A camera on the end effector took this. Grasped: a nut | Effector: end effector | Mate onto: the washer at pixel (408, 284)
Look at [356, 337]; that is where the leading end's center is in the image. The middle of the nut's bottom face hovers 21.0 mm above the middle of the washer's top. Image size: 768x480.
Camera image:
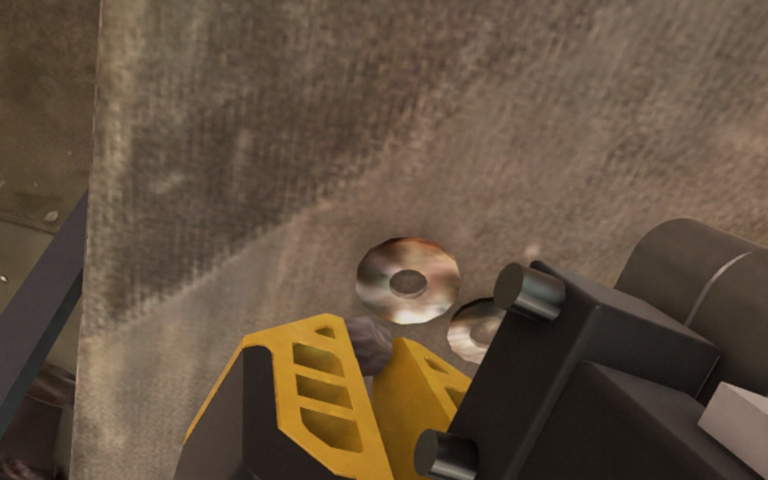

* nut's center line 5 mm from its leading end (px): [357, 353]
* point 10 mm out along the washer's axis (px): [409, 308]
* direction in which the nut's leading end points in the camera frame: [-0.05, -0.68, 0.74]
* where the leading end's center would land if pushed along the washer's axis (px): [359, 283]
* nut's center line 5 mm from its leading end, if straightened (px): [356, 351]
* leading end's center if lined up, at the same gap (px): [410, 338]

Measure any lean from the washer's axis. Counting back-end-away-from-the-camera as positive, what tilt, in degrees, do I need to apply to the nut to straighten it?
-6 degrees

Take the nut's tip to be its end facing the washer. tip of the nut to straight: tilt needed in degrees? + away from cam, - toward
+6°
